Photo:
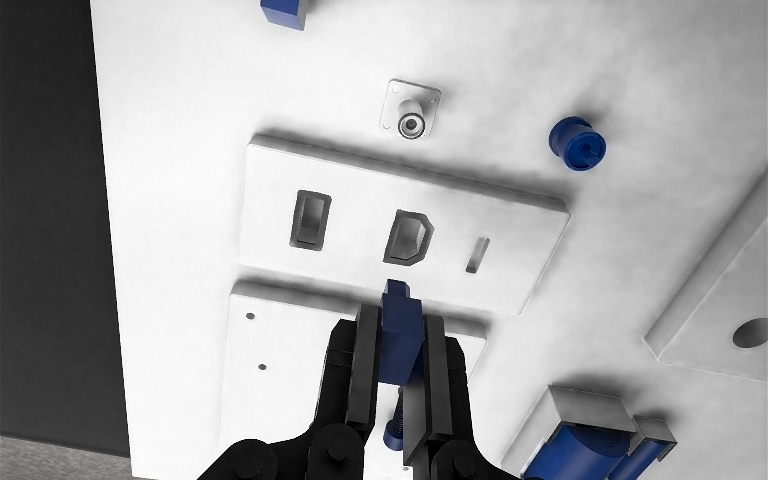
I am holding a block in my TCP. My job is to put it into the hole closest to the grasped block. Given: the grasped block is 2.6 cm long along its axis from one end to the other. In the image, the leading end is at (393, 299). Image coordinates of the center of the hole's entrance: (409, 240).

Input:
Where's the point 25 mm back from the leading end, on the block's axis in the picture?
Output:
(394, 356)
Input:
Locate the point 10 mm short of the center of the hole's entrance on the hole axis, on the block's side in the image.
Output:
(410, 255)
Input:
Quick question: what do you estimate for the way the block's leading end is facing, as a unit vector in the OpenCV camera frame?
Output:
[0.01, -0.55, 0.84]
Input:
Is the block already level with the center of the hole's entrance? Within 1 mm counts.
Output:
No
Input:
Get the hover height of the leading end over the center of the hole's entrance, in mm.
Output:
26.4 mm
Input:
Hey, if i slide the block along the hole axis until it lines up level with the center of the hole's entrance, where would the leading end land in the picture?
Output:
(392, 254)
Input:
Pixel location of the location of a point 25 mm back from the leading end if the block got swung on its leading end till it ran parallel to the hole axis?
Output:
(395, 355)
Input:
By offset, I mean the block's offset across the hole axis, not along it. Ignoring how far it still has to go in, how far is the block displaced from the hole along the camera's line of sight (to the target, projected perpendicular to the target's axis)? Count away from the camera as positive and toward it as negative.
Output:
+6.0 mm
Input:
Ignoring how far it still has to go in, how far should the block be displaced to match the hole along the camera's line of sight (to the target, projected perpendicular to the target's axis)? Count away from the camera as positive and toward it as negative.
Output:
-6.0 mm
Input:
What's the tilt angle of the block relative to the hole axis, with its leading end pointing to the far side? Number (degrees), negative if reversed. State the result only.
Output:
-1
